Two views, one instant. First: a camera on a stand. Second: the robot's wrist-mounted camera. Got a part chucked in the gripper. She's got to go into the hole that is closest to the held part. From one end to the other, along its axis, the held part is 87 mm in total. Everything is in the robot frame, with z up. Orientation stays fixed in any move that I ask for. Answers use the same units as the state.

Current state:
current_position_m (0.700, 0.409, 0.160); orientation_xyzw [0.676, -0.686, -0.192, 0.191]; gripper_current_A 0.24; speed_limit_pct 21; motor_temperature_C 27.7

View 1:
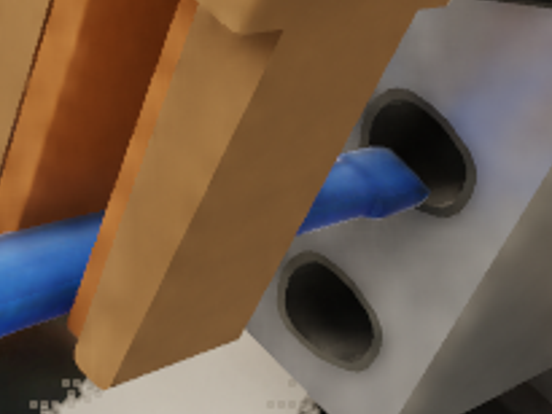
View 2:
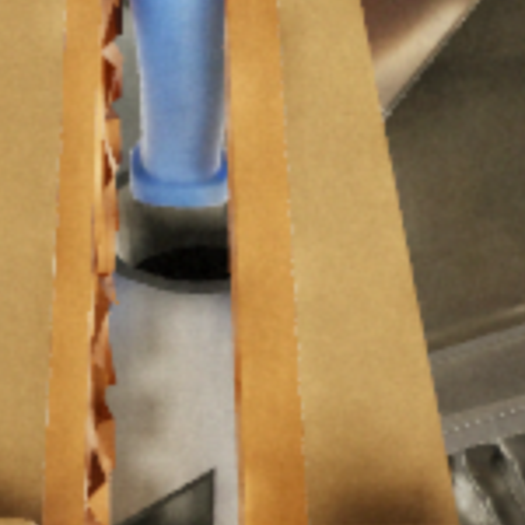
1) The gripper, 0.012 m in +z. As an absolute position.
(0.700, 0.409, 0.172)
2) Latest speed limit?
21%
